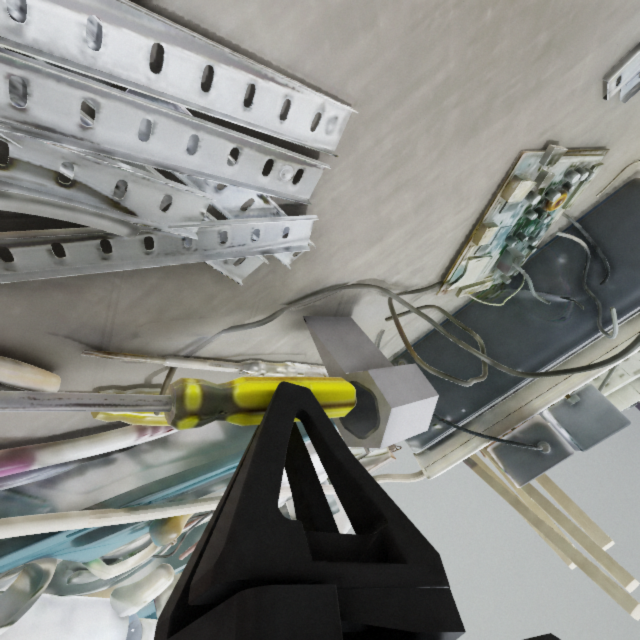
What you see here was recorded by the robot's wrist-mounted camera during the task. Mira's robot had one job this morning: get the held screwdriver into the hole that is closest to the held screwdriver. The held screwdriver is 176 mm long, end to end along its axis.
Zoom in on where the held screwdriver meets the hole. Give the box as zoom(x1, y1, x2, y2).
zoom(210, 320, 420, 530)
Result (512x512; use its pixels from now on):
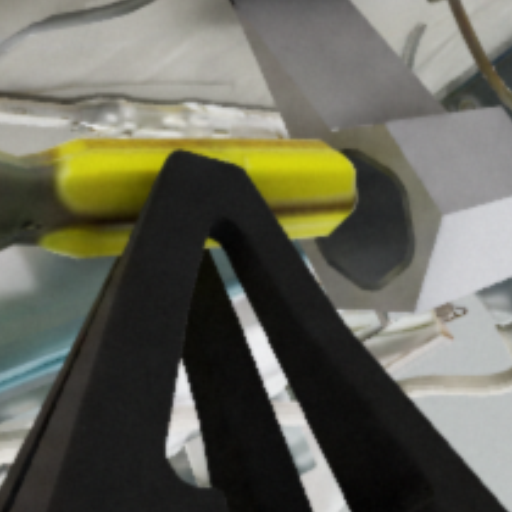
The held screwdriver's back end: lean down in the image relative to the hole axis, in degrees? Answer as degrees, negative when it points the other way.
-8
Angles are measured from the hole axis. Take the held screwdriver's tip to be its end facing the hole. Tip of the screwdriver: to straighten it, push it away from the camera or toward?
Away
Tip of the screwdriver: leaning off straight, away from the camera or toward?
Toward
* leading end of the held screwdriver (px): (340, 187)
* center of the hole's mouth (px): (358, 218)
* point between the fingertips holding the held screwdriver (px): (185, 197)
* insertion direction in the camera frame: [0.72, 0.01, 0.69]
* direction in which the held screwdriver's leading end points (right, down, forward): [0.79, 0.12, 0.61]
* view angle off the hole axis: 42°
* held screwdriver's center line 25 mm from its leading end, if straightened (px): (252, 206)
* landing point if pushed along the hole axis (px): (350, 185)
